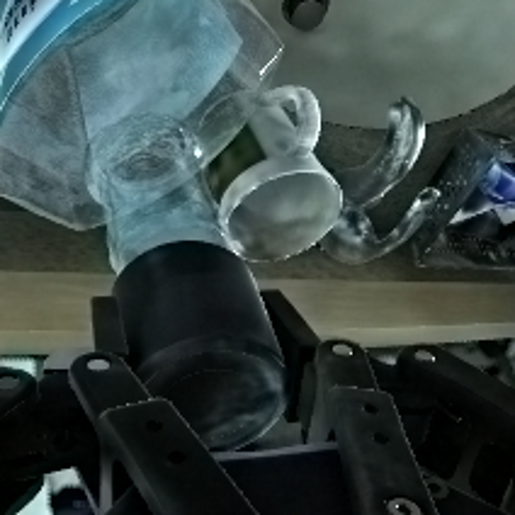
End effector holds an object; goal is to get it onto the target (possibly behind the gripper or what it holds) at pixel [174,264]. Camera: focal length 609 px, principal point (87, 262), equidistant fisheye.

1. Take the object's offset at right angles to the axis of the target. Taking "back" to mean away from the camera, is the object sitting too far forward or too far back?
too far back
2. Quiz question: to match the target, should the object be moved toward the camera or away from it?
Toward it
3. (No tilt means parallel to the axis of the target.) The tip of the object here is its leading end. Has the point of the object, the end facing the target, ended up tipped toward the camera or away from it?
Away from it
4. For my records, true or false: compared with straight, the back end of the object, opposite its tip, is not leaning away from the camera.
True
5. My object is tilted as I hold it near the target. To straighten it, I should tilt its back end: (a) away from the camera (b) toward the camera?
a
